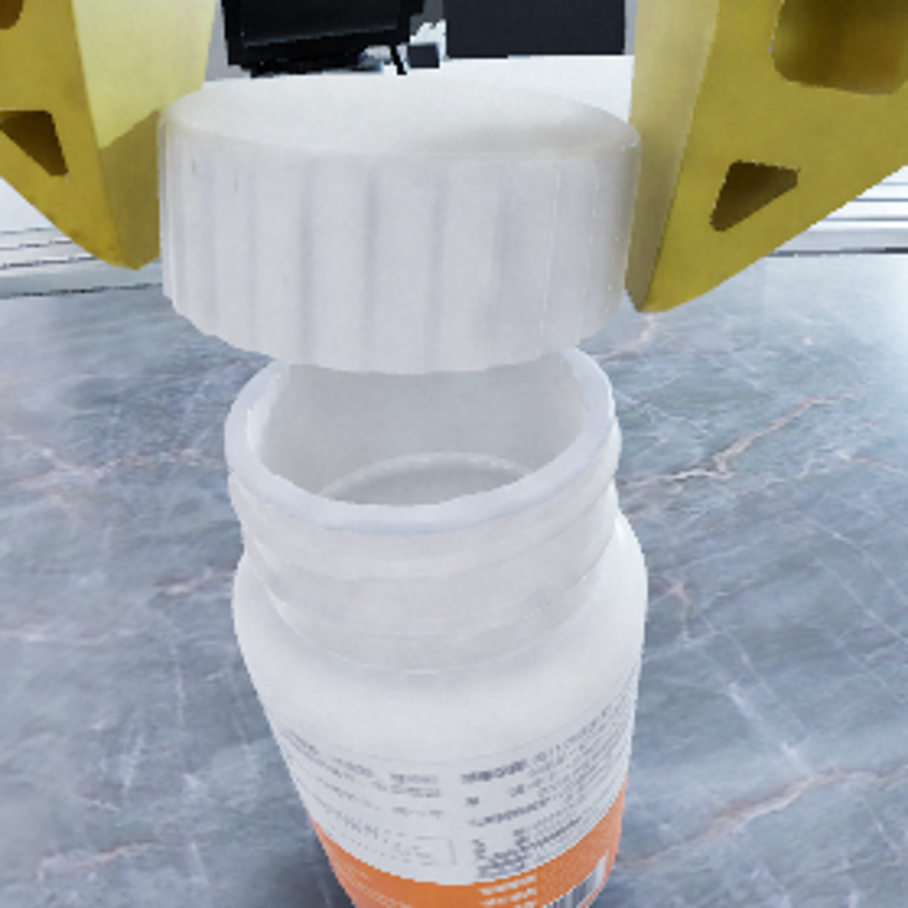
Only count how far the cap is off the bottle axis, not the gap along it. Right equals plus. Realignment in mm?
0.8 mm

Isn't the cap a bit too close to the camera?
No

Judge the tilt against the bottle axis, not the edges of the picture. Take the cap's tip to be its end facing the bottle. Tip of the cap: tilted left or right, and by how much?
Left by 7°

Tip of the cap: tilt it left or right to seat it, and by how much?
Right by 7°
